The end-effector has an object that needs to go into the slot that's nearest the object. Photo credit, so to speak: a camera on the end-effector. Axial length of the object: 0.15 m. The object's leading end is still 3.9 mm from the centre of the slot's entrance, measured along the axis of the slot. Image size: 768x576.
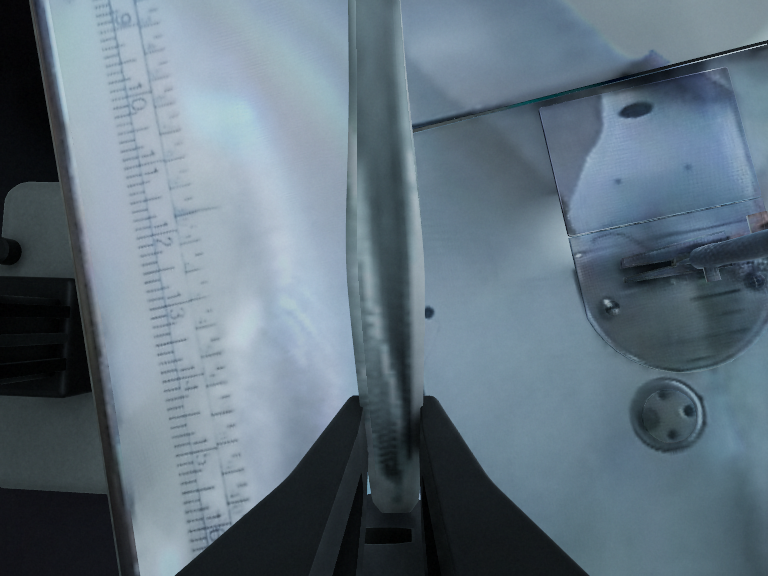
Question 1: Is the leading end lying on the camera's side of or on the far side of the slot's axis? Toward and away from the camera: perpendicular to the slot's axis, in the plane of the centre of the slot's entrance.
far side
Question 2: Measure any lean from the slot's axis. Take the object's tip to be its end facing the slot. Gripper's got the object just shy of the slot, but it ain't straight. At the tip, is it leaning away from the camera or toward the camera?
Away
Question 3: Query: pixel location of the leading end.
(395, 506)
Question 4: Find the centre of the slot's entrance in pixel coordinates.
(384, 535)
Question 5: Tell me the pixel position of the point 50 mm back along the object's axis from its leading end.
(391, 377)
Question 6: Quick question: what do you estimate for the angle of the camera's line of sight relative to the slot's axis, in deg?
43°
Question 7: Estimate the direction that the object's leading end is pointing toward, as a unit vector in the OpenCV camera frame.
[0.03, 0.74, 0.67]
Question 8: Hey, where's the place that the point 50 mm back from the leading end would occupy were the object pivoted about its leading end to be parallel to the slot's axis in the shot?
(386, 320)
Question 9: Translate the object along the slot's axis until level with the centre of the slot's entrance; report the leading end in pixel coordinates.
(396, 518)
